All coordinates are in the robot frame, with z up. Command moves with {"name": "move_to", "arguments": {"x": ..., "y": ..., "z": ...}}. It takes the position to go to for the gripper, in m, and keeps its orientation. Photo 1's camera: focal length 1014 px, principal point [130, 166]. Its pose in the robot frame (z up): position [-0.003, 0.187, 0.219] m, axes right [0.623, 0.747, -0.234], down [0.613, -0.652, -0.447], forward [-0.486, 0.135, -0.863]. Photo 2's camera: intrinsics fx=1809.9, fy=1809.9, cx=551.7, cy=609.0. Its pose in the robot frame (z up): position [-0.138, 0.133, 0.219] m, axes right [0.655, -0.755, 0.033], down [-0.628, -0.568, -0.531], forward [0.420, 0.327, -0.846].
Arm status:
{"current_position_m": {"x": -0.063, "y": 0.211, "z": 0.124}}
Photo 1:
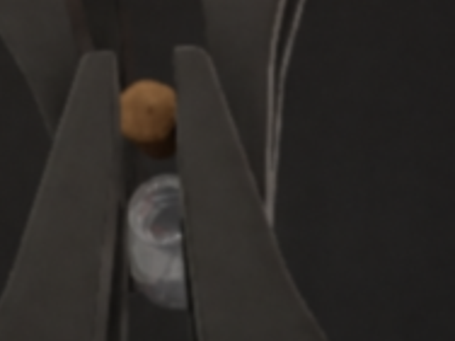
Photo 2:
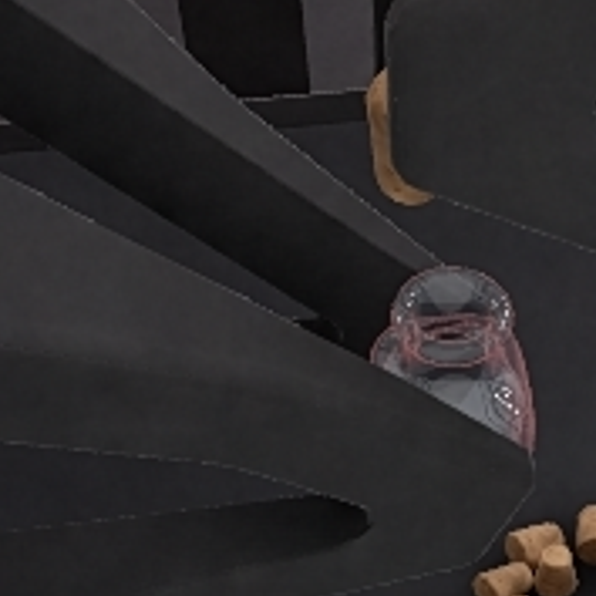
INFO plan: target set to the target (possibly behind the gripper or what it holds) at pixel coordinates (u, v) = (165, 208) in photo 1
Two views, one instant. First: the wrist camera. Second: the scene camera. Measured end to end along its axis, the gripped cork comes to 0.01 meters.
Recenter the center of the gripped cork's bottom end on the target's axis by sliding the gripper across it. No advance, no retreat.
{"name": "move_to", "arguments": {"x": -0.062, "y": 0.207, "z": 0.124}}
